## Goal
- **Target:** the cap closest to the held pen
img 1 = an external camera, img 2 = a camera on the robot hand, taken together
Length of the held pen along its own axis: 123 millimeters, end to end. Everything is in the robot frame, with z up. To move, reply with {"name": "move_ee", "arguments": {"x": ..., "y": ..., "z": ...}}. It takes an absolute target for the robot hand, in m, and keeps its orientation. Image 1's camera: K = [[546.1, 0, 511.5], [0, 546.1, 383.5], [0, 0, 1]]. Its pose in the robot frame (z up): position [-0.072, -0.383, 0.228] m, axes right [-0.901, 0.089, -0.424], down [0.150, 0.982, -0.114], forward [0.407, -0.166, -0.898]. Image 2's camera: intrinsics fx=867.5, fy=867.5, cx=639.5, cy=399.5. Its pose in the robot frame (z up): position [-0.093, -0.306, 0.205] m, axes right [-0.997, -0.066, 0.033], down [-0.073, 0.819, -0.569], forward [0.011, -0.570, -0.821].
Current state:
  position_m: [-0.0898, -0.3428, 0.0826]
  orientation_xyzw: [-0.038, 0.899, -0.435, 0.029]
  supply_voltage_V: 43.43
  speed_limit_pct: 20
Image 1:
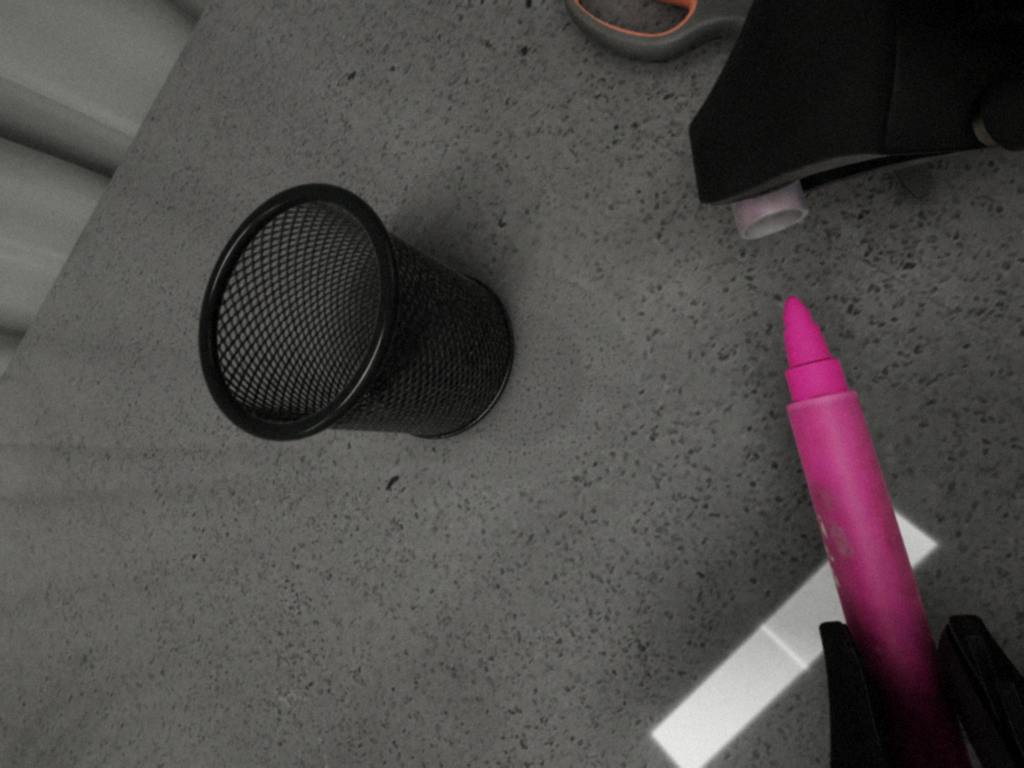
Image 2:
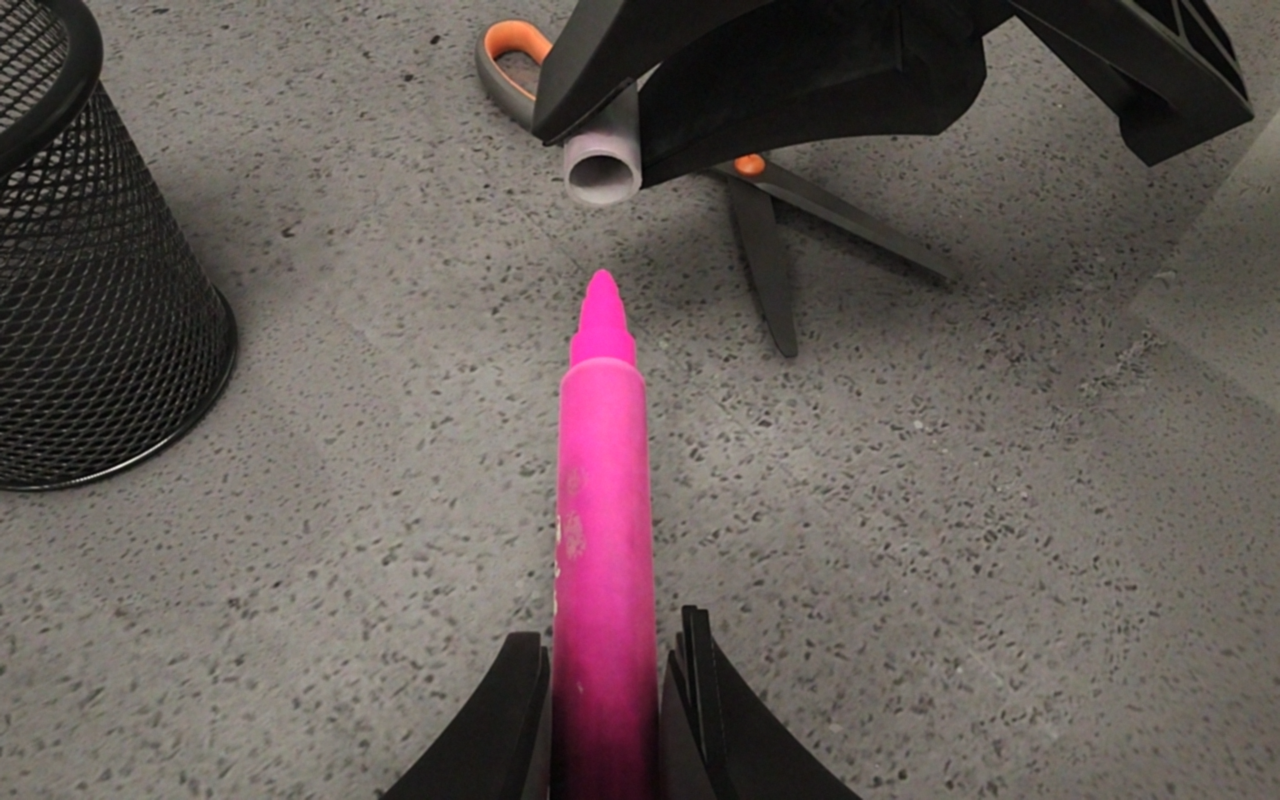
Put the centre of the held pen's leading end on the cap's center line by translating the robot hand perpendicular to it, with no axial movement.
{"name": "move_ee", "arguments": {"x": -0.0898, "y": -0.3425, "z": 0.0907}}

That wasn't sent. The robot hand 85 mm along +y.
{"name": "move_ee", "arguments": {"x": -0.0898, "y": -0.2578, "z": 0.0826}}
